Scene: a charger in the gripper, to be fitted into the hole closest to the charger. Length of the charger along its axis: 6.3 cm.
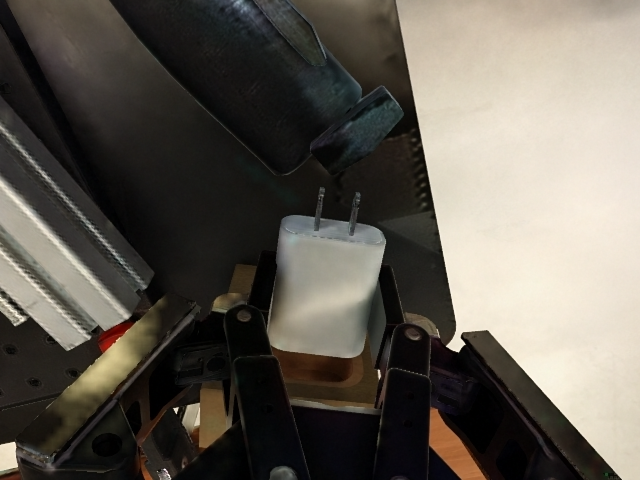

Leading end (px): x=314, y=338
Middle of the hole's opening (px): x=306, y=358
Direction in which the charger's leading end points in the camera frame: [-0.15, 0.92, 0.36]
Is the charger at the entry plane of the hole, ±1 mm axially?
No
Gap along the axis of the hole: 14.4 mm
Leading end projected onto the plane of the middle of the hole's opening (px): x=310, y=366
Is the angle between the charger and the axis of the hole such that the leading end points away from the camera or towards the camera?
Towards
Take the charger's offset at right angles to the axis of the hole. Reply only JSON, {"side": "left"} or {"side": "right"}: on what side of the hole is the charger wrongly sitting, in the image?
{"side": "right"}
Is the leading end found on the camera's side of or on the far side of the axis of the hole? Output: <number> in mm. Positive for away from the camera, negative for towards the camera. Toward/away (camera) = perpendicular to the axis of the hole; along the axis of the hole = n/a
-4.0
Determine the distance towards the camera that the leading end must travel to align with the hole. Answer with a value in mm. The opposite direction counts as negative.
-4.0
